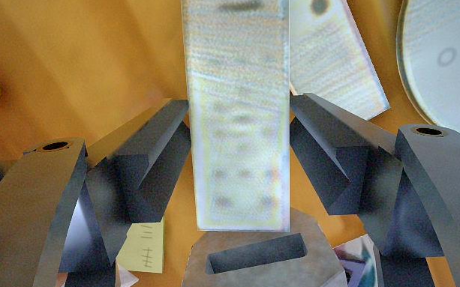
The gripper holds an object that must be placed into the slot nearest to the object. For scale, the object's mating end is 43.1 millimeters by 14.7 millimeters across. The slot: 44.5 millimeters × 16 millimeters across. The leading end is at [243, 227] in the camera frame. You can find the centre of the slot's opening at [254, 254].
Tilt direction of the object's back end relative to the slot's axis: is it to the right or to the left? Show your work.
Leading end at [243, 227]
50 mm back along its center line: [239, 121]
If it were straight, that would be at [213, 126]
The difference has a component of 26.7 px to the right
At about 2.28 px/mm, that's 26.7 / 2.28 = 11.7 mm
Its back end leans asin(11.7 / 50) = 14° that way, so its leading end points to the left
=> Right
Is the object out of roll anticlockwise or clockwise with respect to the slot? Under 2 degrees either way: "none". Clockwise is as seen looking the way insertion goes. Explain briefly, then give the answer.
Across its leading end, its midline runs from [199, 226] to [288, 227]
Matched to the slot, that would run from [198, 228] to [288, 225]
So it's rolled about 4° clockwise
=> Clockwise
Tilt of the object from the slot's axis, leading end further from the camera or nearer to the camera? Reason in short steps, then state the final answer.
If it were straight, the object would be seen about 59° from end-on
It's seen about 65° from end-on
Its back end leans 65 - 59 = 6° further from the camera, so its leading end points nearer to the camera
=> Nearer
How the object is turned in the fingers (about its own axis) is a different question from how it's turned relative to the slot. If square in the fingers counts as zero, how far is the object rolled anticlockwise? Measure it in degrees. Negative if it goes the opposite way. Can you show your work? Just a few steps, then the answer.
Across its leading end, its midline runs from [199, 226] to [288, 227]
Square in the fingers, that would run from [198, 228] to [287, 225]
So it's rolled about 6° clockwise
=> -6
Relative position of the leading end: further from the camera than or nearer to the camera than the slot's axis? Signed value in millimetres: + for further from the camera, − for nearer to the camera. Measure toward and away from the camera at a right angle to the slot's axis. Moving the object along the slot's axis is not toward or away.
+12.2
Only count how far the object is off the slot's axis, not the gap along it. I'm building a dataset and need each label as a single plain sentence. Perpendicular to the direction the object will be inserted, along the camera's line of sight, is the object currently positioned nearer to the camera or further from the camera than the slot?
It is positioned further from the camera.
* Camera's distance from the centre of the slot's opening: 12.1 cm
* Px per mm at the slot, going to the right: 2.3
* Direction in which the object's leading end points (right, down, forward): [0.04, 0.99, 0.13]
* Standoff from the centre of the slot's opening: 7.3 mm
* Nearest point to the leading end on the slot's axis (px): [250, 240]
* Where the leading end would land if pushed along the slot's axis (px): [247, 240]
